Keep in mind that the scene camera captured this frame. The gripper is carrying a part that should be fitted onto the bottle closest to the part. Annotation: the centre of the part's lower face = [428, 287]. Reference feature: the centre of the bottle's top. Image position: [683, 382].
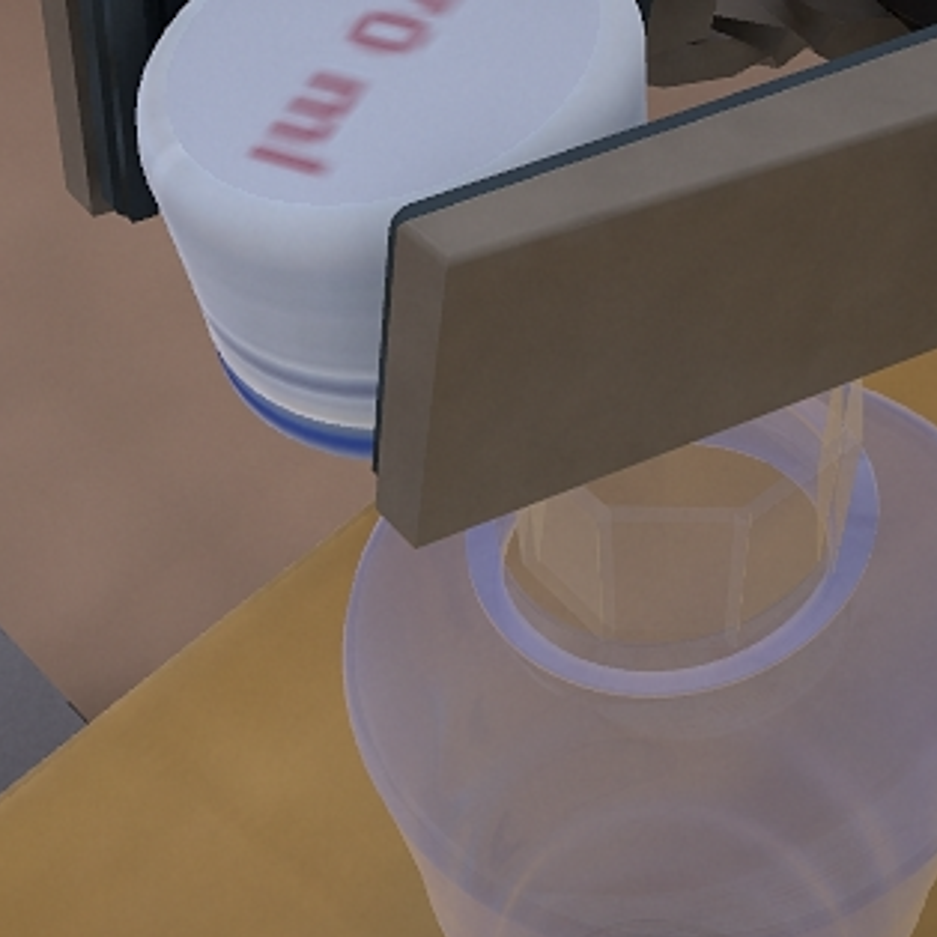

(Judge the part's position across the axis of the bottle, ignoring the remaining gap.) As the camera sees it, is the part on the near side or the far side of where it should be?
the far side
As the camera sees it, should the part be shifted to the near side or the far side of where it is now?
the near side
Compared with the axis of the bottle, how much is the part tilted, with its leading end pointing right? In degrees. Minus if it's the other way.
0.8
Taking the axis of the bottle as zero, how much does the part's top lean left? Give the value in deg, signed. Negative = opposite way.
0.8
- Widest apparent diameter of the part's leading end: 445 px
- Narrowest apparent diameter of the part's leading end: 320 px
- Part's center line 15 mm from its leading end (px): [392, 123]
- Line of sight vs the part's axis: 46.0°
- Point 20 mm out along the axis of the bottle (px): [690, 169]
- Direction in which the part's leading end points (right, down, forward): [0.19, 0.45, 0.87]
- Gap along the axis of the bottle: 6.9 mm
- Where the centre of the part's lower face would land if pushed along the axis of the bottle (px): [440, 350]
